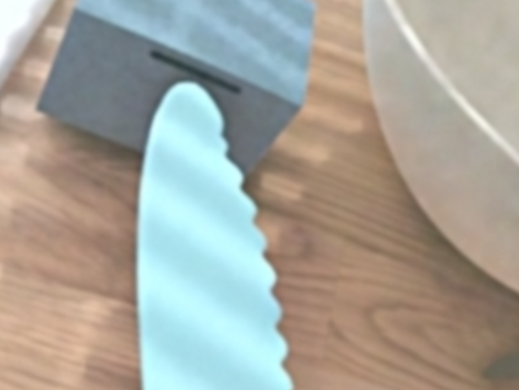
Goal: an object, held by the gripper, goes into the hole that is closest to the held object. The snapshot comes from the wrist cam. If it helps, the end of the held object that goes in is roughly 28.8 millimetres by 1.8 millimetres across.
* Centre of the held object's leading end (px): (190, 84)
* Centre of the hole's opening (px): (196, 72)
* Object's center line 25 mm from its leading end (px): (193, 148)
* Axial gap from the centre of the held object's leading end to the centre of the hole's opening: 6 mm
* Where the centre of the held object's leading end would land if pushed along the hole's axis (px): (194, 72)
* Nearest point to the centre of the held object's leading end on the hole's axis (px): (192, 84)
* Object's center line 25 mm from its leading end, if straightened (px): (175, 143)
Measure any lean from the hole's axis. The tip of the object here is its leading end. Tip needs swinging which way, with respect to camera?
Away from the camera.
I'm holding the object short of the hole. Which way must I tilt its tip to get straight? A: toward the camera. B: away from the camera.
B
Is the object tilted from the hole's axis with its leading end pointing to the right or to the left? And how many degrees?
12° left
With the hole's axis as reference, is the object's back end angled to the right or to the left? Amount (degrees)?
12° right
